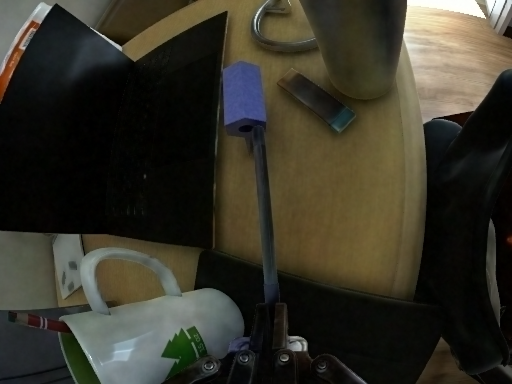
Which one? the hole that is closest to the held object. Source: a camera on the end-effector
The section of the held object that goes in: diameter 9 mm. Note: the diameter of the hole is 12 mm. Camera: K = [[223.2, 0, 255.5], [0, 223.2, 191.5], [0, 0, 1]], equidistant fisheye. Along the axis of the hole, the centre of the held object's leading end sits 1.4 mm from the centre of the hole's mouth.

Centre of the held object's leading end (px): (257, 127)
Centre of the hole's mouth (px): (246, 128)
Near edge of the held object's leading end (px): (257, 125)
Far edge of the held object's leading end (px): (257, 130)
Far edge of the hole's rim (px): (246, 132)
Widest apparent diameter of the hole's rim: 16 px
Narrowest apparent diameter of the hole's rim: 7 px
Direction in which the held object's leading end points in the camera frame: [-0.08, -0.98, 0.18]
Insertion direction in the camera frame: [-0.09, -0.98, 0.18]
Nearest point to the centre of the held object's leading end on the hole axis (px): (246, 130)
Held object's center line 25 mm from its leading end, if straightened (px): (260, 159)
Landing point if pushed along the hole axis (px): (257, 126)

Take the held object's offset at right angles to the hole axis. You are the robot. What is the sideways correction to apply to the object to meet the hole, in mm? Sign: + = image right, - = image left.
-9 mm

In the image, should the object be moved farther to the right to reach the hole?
No

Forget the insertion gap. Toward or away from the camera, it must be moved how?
Away from the camera

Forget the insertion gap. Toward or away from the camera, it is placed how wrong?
Too much toward the camera
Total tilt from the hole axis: 0°
